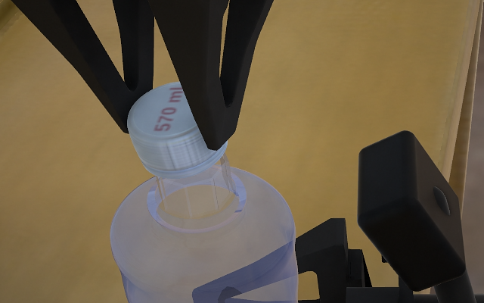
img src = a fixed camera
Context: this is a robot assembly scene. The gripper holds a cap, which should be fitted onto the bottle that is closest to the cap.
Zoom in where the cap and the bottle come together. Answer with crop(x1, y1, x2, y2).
crop(100, 80, 250, 230)
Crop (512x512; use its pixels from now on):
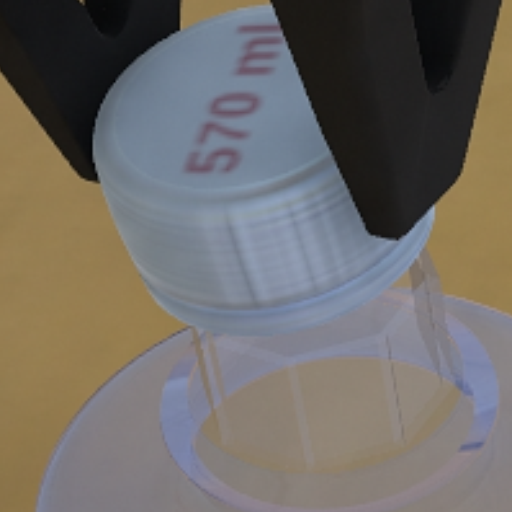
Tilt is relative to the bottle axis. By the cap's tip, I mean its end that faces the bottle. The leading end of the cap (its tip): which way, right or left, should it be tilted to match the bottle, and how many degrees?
Left, 6°
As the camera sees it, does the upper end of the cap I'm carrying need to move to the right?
Yes
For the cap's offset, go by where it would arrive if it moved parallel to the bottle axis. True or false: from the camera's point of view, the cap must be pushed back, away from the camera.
False
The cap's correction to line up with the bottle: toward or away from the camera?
Toward
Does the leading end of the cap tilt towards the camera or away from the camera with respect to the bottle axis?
away
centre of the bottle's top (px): (308, 278)
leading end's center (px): (288, 231)
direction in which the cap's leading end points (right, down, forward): [0.19, 0.73, 0.66]
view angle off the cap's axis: 50°
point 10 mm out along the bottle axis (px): (295, 203)
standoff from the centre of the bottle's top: 4 mm
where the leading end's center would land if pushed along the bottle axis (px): (293, 262)
